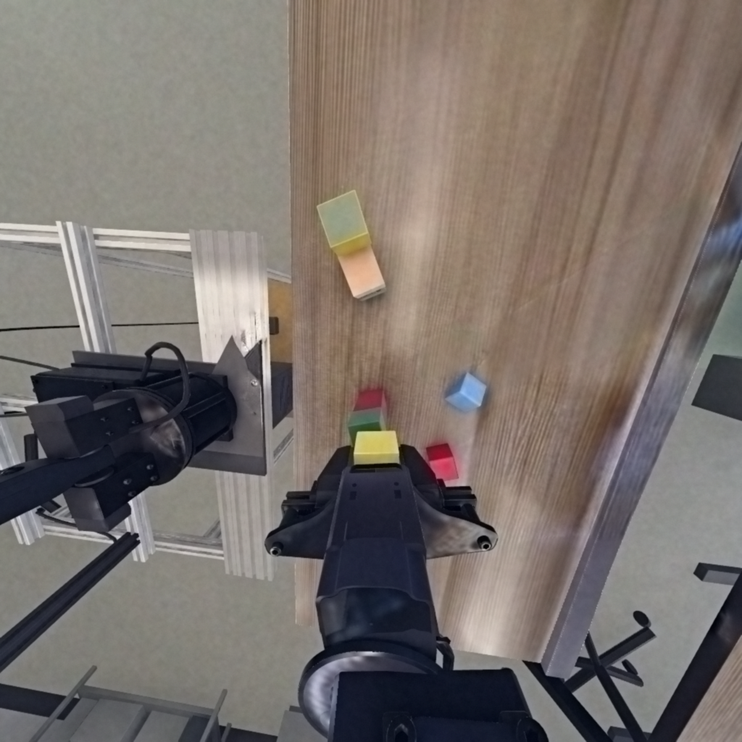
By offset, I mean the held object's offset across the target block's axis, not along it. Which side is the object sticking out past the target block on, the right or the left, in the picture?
right
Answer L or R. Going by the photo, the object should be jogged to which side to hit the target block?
L
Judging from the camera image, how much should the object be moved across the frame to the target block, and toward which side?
9 mm toward the left
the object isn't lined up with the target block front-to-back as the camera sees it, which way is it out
forward, toward the camera
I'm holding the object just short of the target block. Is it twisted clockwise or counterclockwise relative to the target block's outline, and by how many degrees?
Clockwise, 11 degrees.
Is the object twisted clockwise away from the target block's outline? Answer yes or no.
Yes
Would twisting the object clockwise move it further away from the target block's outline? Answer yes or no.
Yes
